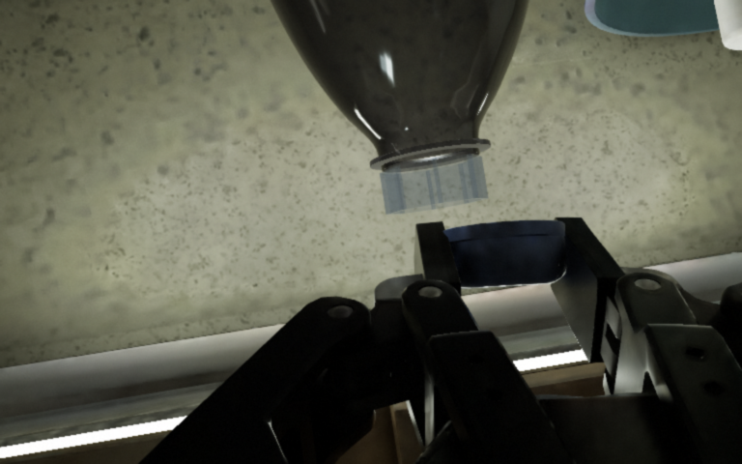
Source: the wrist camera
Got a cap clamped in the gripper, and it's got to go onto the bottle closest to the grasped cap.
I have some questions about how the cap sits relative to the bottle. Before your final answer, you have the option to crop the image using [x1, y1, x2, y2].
[280, 50, 630, 400]
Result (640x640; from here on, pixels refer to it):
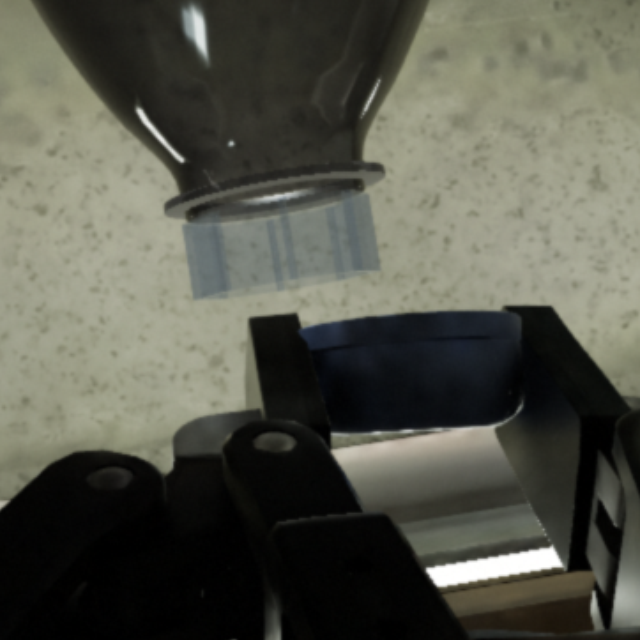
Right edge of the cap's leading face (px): [519, 316]
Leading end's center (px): [403, 325]
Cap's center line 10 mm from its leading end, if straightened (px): [413, 394]
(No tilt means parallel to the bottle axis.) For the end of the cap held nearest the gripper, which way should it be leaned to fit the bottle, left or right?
right
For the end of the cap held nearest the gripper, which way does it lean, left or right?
left
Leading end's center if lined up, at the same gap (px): [295, 340]
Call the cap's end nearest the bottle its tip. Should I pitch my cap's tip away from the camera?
No.
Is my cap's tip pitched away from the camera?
Yes.
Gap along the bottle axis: 7.9 mm
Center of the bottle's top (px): [287, 286]
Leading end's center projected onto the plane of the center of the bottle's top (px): [394, 270]
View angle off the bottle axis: 87 deg
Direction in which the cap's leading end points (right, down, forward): [-0.06, -0.99, 0.11]
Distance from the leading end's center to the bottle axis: 15.4 mm
